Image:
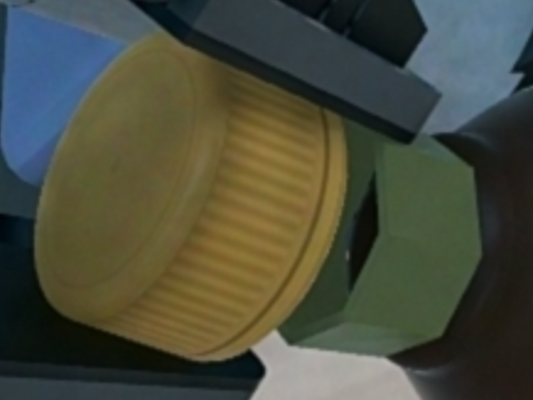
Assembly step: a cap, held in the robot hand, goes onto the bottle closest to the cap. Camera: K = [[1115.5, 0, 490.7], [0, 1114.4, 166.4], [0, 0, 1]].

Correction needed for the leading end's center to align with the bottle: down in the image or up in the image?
Up
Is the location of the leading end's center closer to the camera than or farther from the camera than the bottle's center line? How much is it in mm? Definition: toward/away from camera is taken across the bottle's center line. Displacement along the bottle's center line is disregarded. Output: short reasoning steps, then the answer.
Leading end at (249, 216), bottle at (312, 224)
Gap along the axis ≈ 6.1 mm
Pushed straight on, it lands at (297, 227)
Its miss has a component of 14.4 px farther from the camera
Scale that way ≈ 5.12 px/mm
Offset = 14.4 / 5.12 = 2.8 mm
Final answer: 2.8 mm farther
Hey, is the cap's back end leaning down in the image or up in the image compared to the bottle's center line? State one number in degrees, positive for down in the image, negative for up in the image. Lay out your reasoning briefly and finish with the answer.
Leading end at (249, 216)
10 mm back along its center line: (171, 186)
If it were straight, that would be at (165, 198)
The difference has a component of 13.7 px up in the image
At about 9.96 px/mm, that's 13.7 / 9.96 = 1.4 mm
Its back end leans asin(1.4 / 10) = 8° that way, so its leading end points down in the image
Final answer: -8
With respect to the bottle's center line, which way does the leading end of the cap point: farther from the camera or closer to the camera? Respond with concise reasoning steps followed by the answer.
Leading end at (249, 216)
10 mm back along its center line: (171, 186)
If it were straight, that would be at (165, 198)
The difference has a component of 2.2 px closer to the camera
At about 4.64 px/mm, that's 2.2 / 4.64 = 0.5 mm
Its back end leans asin(0.5 / 10) = 3° that way, so its leading end points farther from the camera
Final answer: Farther
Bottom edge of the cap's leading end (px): (197, 360)
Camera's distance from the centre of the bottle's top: 12.3 cm
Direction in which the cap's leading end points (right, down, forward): [0.64, 0.34, 0.69]
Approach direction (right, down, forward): [0.71, 0.21, 0.67]
